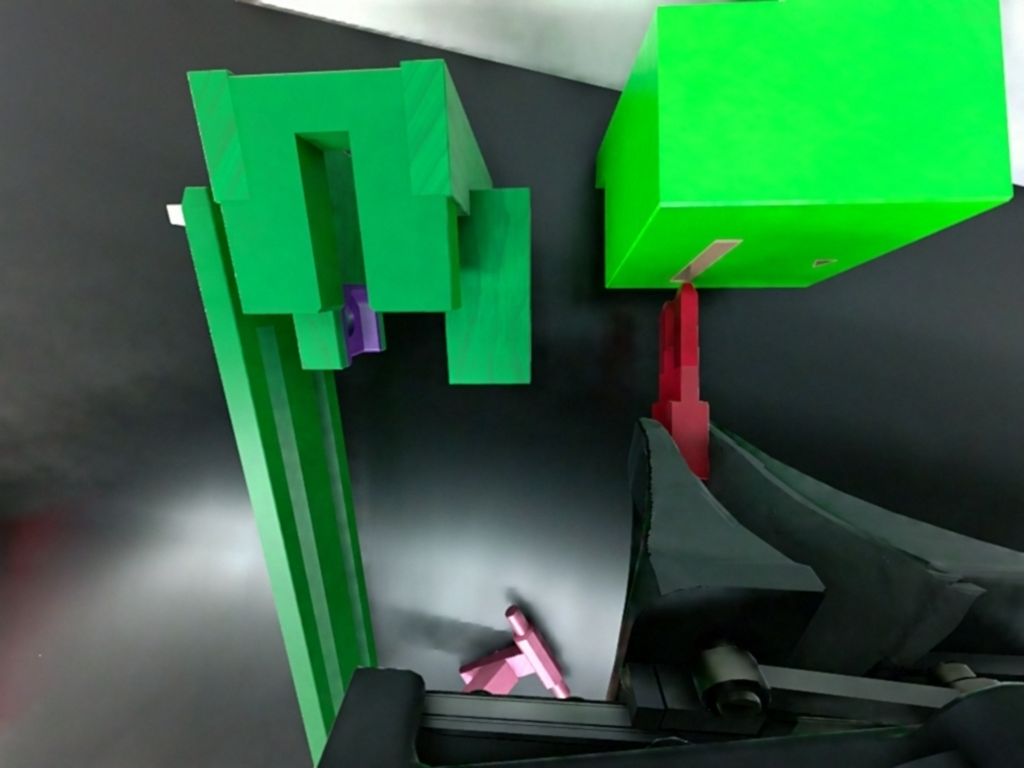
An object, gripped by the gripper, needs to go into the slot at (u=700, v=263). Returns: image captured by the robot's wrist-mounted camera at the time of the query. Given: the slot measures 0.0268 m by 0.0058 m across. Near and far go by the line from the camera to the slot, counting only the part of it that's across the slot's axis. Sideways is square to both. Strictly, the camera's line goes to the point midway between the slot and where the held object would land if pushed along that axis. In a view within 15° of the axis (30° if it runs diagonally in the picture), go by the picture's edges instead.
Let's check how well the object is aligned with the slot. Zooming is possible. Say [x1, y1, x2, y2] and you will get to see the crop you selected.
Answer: [510, 150, 860, 500]
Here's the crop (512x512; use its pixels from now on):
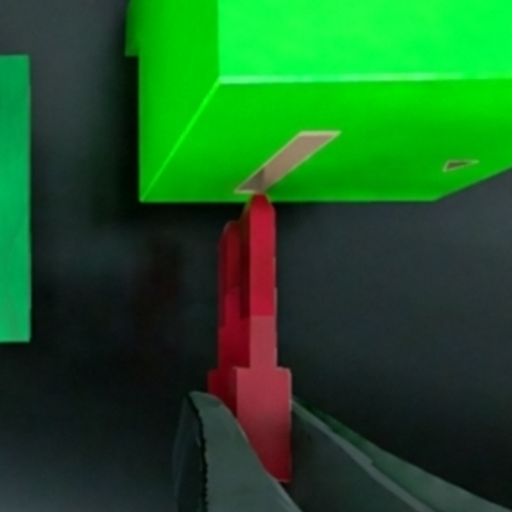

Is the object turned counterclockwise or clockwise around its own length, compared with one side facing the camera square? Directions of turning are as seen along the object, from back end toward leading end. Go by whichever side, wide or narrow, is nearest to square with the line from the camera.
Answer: clockwise

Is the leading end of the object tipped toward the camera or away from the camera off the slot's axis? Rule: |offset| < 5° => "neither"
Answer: neither

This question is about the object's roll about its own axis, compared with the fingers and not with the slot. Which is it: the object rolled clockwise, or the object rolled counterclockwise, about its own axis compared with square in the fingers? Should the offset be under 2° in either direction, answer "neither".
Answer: counterclockwise

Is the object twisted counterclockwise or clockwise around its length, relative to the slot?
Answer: counterclockwise

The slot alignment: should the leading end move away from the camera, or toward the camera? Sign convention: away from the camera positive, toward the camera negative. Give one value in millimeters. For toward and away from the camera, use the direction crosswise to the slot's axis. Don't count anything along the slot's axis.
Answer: -17

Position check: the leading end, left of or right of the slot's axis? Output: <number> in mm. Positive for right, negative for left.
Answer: -7

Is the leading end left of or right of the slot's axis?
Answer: left
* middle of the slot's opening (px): (279,166)
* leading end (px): (243,211)
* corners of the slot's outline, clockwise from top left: (236,190), (299,135), (334,135), (264,190)
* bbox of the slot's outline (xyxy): [236, 135, 334, 190]
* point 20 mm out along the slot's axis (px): (281,269)
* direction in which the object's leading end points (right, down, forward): [0.02, -1.00, 0.07]
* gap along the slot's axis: 3 mm
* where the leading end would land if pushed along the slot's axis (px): (243,197)
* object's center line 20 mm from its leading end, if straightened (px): (244,298)
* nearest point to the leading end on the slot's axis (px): (279,182)
